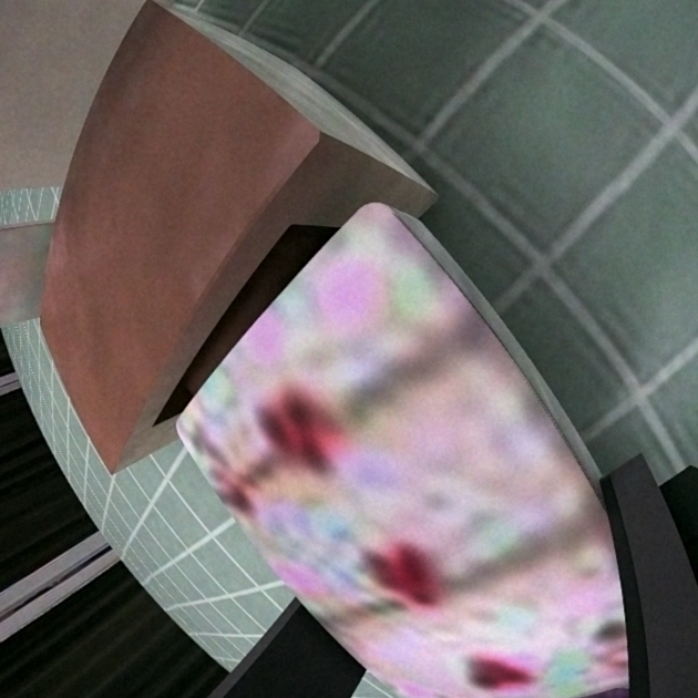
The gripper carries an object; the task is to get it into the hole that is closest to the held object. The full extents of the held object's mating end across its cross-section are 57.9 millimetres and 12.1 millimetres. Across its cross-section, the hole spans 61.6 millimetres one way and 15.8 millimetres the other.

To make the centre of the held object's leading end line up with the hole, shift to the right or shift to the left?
Left
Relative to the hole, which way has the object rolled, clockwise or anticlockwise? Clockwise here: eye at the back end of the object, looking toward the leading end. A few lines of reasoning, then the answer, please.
Across its leading end, its midline runs from [195, 415] to [386, 202]
Matched to the hole, that would run from [198, 413] to [384, 200]
So it's rolled about 2° clockwise
Final answer: Clockwise
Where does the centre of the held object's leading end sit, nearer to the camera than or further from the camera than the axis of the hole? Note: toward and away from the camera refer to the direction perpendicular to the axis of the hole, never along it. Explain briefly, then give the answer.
Leading end at [262, 334], hole at [225, 345]
Gap along the axis ≈ 5.6 mm
Pushed straight in, it lands at [243, 307]
Its miss has a component of 20.2 px nearer to the camera
Scale that way ≈ 1.82 px/mm
Offset = 20.2 / 1.82 = 11.1 mm
Final answer: Nearer
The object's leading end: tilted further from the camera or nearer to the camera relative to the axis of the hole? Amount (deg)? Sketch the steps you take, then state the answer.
If it were straight, the object would be seen about 74° from end-on
It's seen about 72° from end-on
Its back end leans 74 - 72 = 2° nearer to the camera, so its leading end points further from the camera
Final answer: 2° further
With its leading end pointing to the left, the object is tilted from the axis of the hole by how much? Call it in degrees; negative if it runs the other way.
-2
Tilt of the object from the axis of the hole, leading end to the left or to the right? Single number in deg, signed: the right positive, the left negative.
2
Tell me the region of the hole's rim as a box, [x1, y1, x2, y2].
[151, 223, 348, 427]
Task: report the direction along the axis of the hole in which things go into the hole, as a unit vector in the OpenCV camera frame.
[-0.61, -0.79, 0.08]
